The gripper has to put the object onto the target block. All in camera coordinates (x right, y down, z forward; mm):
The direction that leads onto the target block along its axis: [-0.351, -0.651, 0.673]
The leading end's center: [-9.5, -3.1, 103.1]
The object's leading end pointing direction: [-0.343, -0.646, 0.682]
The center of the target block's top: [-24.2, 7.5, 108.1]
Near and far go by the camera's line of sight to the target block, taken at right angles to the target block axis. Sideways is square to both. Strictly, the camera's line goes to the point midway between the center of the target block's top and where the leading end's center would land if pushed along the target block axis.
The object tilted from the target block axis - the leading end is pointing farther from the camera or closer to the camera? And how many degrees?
farther, 1 degree

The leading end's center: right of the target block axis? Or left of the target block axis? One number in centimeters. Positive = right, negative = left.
+1.65

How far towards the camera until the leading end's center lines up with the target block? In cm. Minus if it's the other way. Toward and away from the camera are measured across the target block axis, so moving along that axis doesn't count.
-0.89
